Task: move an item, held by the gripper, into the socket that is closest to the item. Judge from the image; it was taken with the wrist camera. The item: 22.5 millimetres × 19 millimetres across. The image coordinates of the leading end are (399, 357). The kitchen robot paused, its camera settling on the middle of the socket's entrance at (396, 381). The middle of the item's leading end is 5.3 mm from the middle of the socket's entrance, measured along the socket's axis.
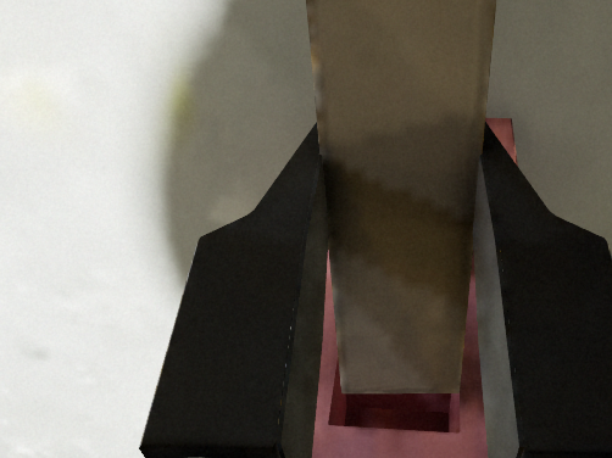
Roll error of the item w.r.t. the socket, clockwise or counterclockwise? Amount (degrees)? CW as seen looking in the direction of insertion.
counterclockwise, 3.6 deg
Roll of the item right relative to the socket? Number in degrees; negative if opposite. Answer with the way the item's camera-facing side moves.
3.6
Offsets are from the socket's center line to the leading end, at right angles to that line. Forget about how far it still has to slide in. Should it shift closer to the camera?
Yes
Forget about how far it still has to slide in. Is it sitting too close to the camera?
No
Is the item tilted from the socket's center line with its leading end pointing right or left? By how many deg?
right, 1.0 deg
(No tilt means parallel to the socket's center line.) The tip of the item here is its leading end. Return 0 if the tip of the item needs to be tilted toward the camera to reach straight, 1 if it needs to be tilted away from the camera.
1
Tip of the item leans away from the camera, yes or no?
No
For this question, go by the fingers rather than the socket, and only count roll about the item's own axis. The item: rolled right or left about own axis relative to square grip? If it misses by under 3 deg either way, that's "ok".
ok
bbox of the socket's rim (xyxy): [327, 336, 460, 433]
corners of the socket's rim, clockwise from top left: (340, 336), (458, 342), (460, 433), (327, 425)
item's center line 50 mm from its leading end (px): (399, 129)
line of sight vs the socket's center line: 34.4 deg
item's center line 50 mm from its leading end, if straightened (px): (404, 149)
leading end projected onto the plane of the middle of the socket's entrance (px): (399, 372)
